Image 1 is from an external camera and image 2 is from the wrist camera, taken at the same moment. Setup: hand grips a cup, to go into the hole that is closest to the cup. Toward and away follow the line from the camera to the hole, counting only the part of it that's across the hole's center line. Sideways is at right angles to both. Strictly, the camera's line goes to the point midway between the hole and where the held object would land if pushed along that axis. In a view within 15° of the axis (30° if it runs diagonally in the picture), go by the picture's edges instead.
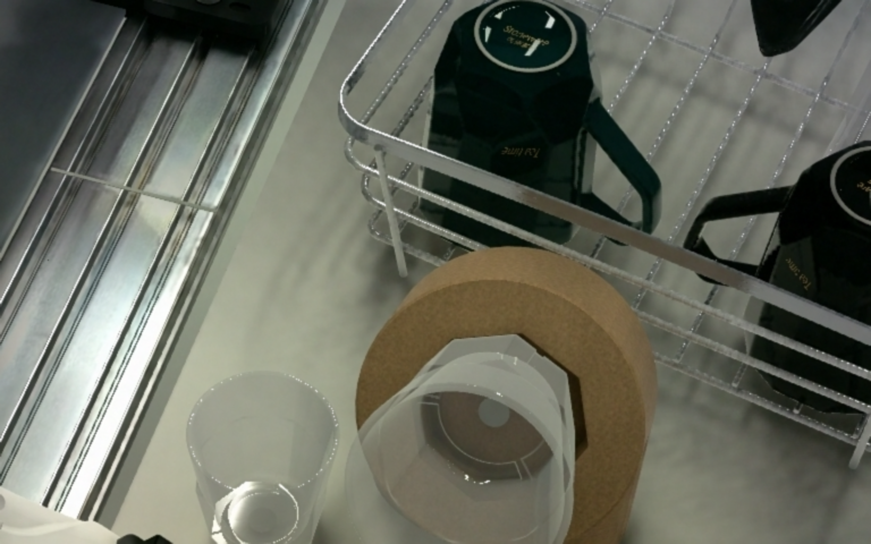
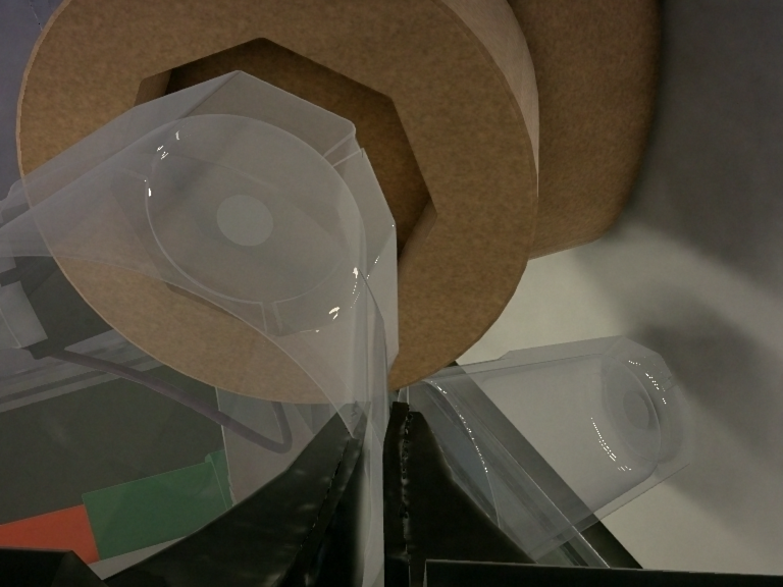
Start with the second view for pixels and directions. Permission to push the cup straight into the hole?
Not yet. Move the cup 3.2 mm to the right and 3.9 mm toward the viewer. Then guide it straight in.
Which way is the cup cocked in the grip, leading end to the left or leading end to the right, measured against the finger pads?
Right
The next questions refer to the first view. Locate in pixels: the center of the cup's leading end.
(495, 408)
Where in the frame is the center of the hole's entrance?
(498, 418)
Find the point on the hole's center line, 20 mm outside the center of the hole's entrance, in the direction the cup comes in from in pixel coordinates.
(489, 435)
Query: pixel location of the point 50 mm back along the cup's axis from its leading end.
(474, 454)
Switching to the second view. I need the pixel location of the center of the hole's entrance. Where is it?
(271, 201)
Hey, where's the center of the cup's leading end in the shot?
(248, 212)
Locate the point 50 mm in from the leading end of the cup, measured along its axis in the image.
(181, 341)
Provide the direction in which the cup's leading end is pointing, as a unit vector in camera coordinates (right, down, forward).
[0.11, -0.53, 0.84]
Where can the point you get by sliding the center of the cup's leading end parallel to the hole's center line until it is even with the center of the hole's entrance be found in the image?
(251, 207)
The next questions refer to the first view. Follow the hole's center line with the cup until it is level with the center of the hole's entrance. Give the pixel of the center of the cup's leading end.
(496, 406)
